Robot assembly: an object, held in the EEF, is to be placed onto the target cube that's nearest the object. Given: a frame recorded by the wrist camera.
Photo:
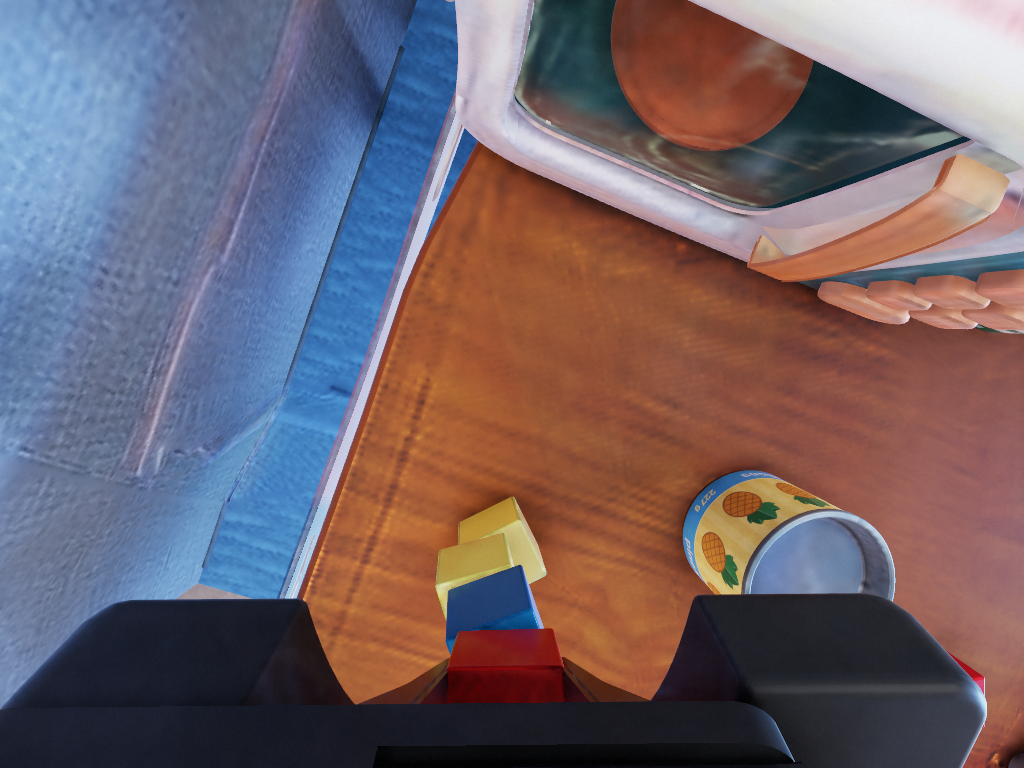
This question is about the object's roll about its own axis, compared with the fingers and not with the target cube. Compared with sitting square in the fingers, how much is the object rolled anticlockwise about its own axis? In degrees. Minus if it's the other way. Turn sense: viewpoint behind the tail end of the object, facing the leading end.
0
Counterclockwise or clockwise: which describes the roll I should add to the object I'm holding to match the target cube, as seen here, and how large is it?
Counterclockwise, 18°.
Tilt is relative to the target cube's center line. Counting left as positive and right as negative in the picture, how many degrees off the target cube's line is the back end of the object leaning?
3°
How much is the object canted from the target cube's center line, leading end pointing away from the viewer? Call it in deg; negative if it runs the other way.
16
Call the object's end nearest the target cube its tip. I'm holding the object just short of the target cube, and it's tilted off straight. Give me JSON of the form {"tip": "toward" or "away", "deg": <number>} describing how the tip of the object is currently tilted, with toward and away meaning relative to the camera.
{"tip": "away", "deg": 16}
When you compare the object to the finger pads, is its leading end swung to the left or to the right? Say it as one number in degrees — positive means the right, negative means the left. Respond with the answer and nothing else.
0
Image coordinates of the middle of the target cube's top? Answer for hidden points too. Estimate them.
(503, 664)
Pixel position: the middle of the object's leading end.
(506, 680)
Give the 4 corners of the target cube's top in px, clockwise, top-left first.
(443, 640), (532, 607), (560, 687), (474, 719)
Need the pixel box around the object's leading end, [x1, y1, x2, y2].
[456, 627, 557, 733]
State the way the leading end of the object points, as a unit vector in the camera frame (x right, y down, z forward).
[-0.01, 0.14, 0.99]
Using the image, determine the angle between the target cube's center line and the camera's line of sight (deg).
37°
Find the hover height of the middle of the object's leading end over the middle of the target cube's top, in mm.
7.0 mm
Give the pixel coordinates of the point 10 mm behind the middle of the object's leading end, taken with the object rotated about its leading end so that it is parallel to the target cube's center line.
(509, 705)
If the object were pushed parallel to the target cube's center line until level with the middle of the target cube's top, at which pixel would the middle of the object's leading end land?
(504, 664)
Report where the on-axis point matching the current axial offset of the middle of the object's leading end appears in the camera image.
(505, 680)
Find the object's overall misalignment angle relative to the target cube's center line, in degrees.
17°
